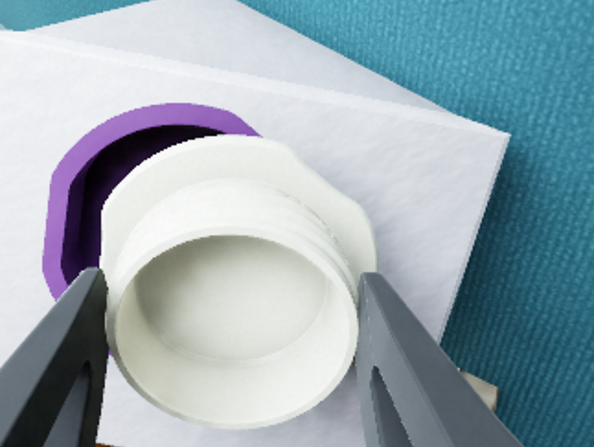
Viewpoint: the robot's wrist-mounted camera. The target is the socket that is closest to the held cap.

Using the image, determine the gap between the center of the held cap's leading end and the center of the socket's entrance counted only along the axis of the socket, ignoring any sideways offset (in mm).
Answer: 16.0 mm
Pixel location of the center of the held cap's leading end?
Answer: [232, 267]
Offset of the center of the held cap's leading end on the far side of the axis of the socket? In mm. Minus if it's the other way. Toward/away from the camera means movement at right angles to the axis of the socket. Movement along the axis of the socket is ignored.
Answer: -5.5
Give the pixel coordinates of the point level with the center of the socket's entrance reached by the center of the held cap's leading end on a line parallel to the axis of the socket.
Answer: [234, 239]
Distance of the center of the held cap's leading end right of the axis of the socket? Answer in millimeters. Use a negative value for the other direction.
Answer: 12.8
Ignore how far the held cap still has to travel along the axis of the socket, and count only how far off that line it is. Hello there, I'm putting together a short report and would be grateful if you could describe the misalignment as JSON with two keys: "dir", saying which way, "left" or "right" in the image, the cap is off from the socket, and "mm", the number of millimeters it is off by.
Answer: {"dir": "right", "mm": 12.8}
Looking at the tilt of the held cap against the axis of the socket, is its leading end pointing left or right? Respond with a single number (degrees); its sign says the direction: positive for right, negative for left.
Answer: -2.0
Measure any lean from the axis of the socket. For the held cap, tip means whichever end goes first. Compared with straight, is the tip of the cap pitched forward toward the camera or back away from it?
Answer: The tip is pitched forward toward the camera.
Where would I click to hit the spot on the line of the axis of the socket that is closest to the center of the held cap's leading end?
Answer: [173, 279]
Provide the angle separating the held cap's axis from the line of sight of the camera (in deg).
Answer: 33.5°
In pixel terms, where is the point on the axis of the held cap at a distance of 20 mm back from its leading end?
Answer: [231, 328]
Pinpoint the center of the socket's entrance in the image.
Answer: [182, 249]
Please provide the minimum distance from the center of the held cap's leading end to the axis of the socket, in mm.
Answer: 13.9 mm
